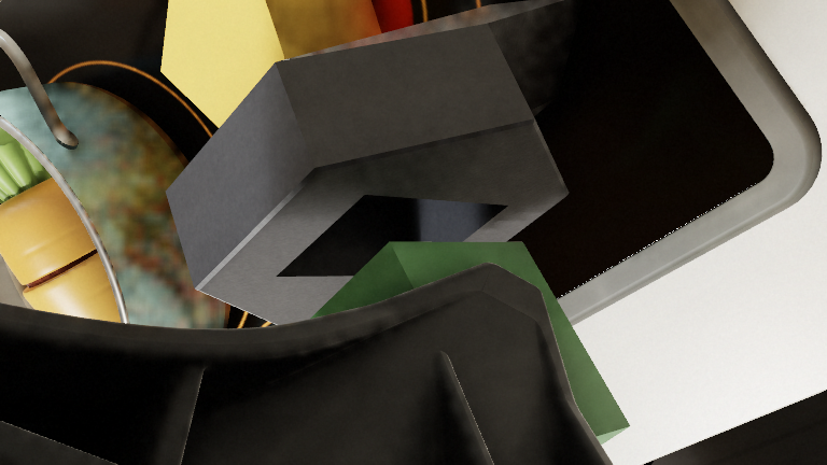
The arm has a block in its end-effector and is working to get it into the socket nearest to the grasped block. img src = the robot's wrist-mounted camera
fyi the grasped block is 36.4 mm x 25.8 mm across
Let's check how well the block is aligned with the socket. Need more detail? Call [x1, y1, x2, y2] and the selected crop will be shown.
[190, 0, 610, 420]
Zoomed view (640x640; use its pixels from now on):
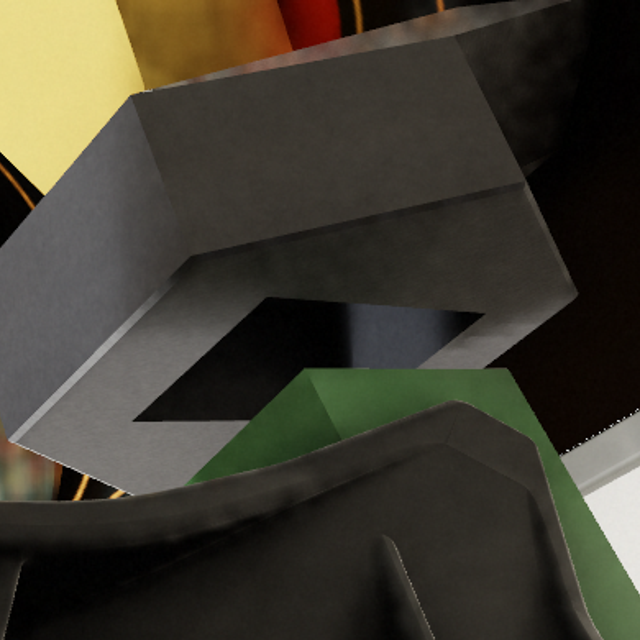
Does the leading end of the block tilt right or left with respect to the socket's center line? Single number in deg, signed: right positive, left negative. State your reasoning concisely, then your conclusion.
Leading end at (344, 431)
10 mm back along its center line: (382, 504)
If it were straight, that would be at (375, 508)
The difference has a component of 7.8 px right
At about 8.7 px/mm, that's 7.8 / 8.7 = 0.9 mm
Its back end leans asin(0.9 / 10) = 5° that way, so its leading end points left
Answer: -5
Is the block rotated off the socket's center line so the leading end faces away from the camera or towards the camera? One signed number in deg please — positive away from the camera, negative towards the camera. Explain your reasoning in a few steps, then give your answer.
If it were straight, the block would be seen about 71° from end-on
It's seen about 70° from end-on
Its back end leans 71 - 70 = 1° towards the camera, so its leading end points away from the camera
Answer: 1
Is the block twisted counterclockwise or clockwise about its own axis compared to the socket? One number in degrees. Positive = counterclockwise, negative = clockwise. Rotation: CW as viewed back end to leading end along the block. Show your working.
Across its leading end, its midline runs from (280, 490) to (415, 368)
Matched to the socket, that would run from (282, 490) to (412, 368)
So it's rolled about 2° clockwise
Answer: -2
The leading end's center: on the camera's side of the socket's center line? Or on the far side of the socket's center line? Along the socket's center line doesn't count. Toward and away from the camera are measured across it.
camera's side
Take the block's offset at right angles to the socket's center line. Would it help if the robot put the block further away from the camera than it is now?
Yes
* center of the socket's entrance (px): (314, 365)
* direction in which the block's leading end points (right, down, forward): [-0.43, -0.81, 0.39]
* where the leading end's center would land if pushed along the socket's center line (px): (302, 326)
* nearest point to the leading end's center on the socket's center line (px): (354, 465)
